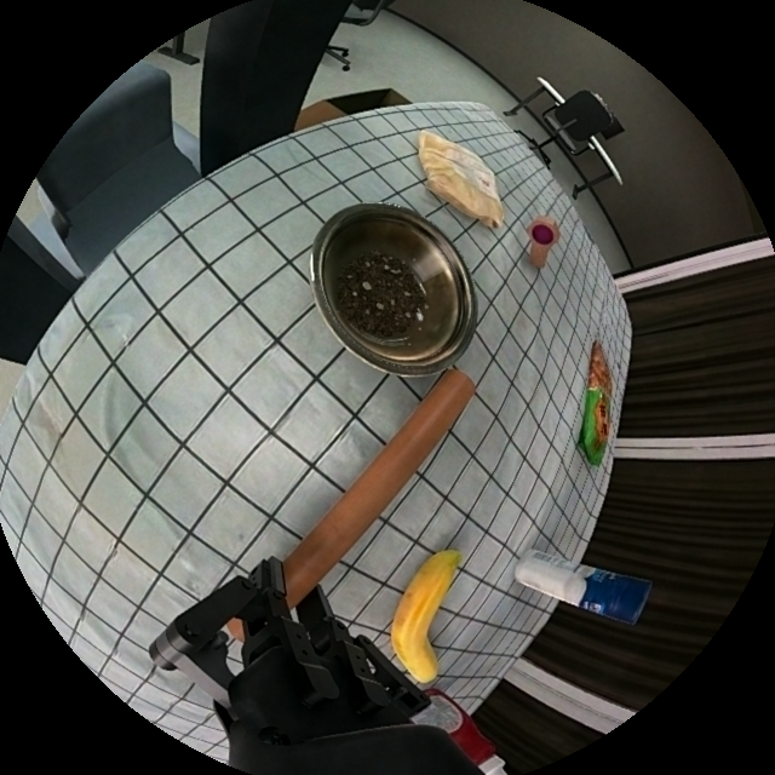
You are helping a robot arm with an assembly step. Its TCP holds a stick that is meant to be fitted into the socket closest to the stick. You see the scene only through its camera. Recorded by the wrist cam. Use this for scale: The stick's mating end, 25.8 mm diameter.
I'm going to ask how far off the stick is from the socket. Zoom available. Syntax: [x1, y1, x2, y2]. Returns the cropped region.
[330, 110, 710, 490]
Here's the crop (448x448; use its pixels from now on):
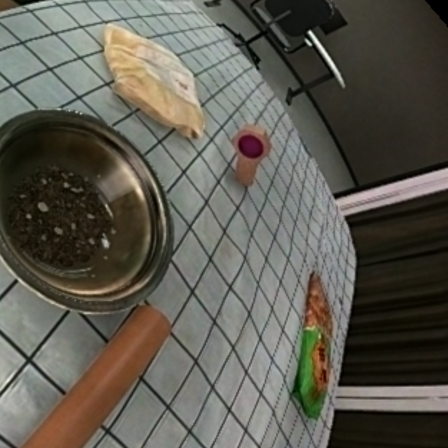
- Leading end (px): [154, 319]
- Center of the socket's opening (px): [250, 146]
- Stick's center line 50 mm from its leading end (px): [105, 382]
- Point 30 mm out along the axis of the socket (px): [245, 158]
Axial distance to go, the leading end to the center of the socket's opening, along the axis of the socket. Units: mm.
Unclear from this far: roughly 231 to 272 mm. A closer look would settle it.
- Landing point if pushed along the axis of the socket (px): [244, 144]
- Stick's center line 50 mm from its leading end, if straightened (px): [114, 387]
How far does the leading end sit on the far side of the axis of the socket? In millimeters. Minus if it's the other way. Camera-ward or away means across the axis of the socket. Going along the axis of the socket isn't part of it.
1.0
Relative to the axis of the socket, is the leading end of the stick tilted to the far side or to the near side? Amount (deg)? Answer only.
0 degrees
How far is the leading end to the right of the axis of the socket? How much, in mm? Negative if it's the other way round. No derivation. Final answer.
-7.4
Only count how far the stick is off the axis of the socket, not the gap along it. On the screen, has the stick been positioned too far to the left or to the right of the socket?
It has been positioned too far to the left.
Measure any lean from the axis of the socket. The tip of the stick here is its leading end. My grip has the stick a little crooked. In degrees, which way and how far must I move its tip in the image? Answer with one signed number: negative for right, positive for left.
6°
